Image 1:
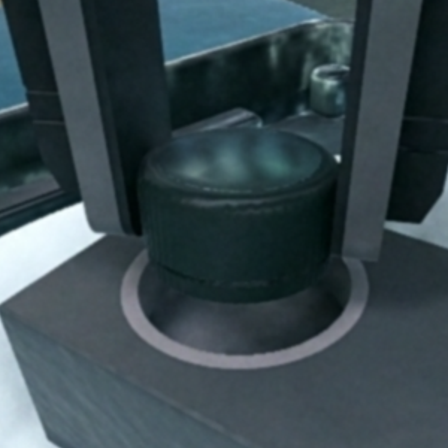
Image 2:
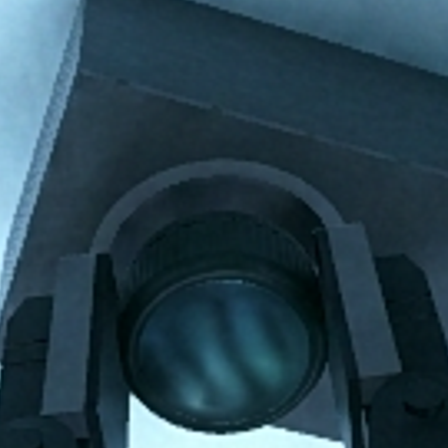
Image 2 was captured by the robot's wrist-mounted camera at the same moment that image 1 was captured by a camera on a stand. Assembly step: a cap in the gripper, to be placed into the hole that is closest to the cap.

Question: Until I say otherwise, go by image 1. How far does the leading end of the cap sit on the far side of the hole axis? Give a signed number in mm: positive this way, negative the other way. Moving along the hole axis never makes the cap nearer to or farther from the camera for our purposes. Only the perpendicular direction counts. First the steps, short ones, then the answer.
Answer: Image 1: leading end at (240, 252), hole at (244, 279)
Image 2: leading end at (220, 296), hole at (222, 274)
Let g be the gap along the axis, d the offset away from image 1's camera, and s the offset to the right in image 1
s ≈ -0.4 mm
In image 1 it looks 4.3 mm out along the axis: 0.79 g + 0.61 d = 4.3
In image 2 it looks 3.1 mm out along the axis: 0.57 g - 0.79 d - 0.24 s = 3.1
Solving: g = 5.4 mm, d = 0.1 mm
Answer: 0.1
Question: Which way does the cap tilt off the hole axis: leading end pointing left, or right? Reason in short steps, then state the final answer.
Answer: Leading end at (240, 252)
10 mm back along its center line: (240, 193)
If it were straight, that would be at (237, 196)
The difference has a component of 2.5 px right
At about 6.83 px/mm, that's 2.5 / 6.83 = 0.4 mm
Its tail end leans asin(0.4 / 10) = 2° that way, so its leading end points left
Answer: left
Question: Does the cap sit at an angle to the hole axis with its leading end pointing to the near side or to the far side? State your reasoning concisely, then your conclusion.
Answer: If it were straight, the cap would be seen about 55° from end-on
It's seen about 59° from end-on
Its tail end leans 59 - 55 = 4° to the far side, so its leading end points to the near side
Answer: near side
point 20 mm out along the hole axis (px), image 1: (239, 167)
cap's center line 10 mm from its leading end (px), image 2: (222, 332)
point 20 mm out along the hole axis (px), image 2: (226, 357)
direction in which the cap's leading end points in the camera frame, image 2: [-0.08, -0.48, 0.88]
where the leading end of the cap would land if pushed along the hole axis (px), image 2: (219, 275)
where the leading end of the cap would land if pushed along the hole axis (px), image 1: (242, 279)
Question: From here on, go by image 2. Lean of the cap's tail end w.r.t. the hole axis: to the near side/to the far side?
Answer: near side
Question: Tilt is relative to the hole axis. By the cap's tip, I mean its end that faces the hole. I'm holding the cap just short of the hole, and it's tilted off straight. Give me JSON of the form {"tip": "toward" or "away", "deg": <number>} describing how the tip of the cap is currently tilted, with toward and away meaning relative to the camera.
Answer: {"tip": "away", "deg": 5}
